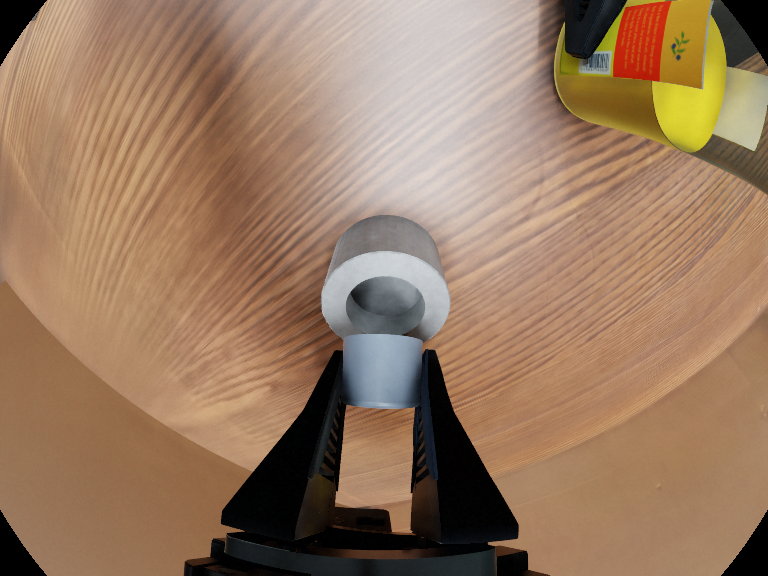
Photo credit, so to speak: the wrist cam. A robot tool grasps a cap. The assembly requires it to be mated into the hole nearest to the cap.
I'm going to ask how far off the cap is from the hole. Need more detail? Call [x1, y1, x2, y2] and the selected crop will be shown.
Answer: [310, 230, 520, 440]
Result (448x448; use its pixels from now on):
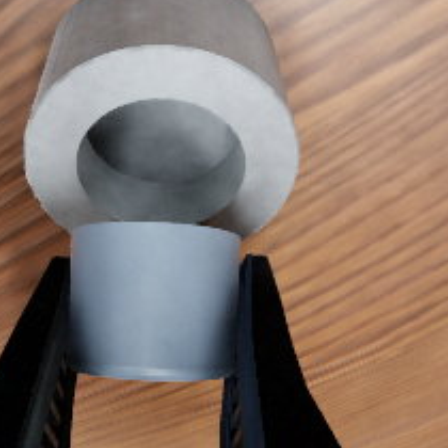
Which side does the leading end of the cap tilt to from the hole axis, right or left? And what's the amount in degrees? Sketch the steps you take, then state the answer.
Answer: Leading end at (156,237)
20 mm back along its center line: (151,341)
If it were straight, that would be at (153,320)
The difference has a component of 2.4 px left
At about 5.62 px/mm, that's 2.4 / 5.62 = 0.4 mm
Its tail end leans asin(0.4 / 20) = 1° that way, so its leading end points right
Final answer: right, 1°
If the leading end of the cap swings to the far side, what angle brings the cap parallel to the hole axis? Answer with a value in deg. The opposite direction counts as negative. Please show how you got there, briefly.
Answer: If it were straight, the cap would be seen about 46° from end-on
It's seen about 81° from end-on
Its tail end leans 81 - 46 = 35° to the far side, so its leading end points to the near side
Final answer: 35
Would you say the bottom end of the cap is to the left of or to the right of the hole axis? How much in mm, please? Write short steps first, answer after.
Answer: Leading end at (156,237), hole at (160,169)
Gap along the axis ≈ 20.6 mm
Pushed straight in, it lands at (157,168)
Its miss has a component of 3.3 px left
Scale that way ≈ 4.64 px/mm
Offset = 3.3 / 4.64 = 0.7 mm
Final answer: left, 0.7 mm
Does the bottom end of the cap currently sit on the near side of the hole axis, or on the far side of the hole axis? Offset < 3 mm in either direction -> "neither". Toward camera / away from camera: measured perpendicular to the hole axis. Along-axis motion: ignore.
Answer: neither
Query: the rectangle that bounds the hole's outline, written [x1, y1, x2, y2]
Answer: [76, 98, 245, 228]
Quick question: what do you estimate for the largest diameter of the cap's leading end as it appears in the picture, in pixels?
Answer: 168 px
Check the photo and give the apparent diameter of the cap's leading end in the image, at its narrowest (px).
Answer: 26 px
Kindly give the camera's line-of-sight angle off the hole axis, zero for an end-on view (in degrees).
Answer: 40°
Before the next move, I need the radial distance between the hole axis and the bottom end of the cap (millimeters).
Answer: 0.8 mm
